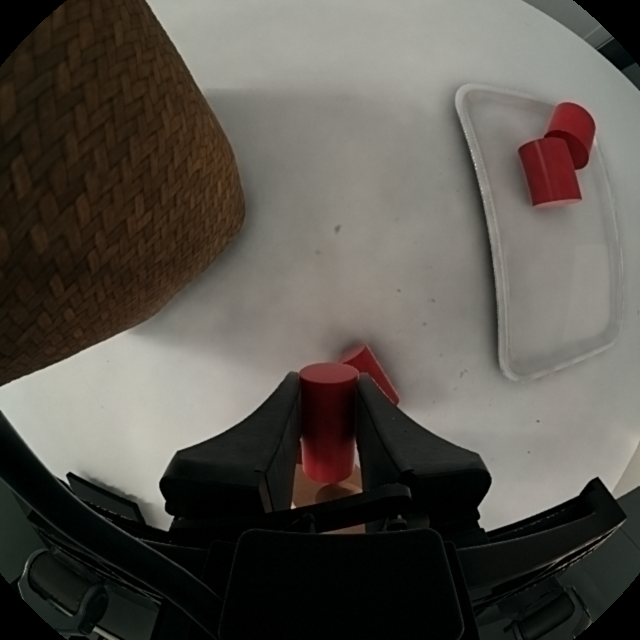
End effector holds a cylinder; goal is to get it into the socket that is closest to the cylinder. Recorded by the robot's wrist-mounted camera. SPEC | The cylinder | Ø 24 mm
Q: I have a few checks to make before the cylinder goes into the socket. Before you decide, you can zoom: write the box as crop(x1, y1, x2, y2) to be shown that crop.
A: crop(200, 330, 400, 530)
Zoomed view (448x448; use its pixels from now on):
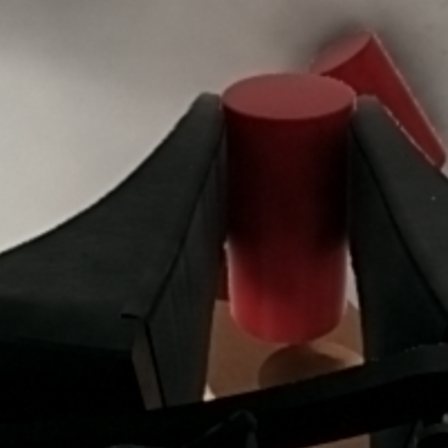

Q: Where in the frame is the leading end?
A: [288, 307]

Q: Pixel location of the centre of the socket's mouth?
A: [315, 377]

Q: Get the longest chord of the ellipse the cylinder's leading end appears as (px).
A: 115

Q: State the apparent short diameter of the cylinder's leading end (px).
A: 71

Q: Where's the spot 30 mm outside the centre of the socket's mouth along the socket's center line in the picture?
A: [319, 278]

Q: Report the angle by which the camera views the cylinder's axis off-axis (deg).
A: 49.6

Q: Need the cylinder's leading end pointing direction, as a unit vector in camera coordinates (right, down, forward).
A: [0.01, 0.98, 0.18]

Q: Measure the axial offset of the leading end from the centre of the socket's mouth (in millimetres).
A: 22.3

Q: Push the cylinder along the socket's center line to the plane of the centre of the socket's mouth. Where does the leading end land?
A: [287, 378]

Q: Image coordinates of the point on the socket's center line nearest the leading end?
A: [318, 306]

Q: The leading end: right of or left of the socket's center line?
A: Left

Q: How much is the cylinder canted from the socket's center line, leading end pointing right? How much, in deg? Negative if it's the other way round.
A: 0.4

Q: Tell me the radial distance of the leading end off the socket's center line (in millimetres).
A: 6.3
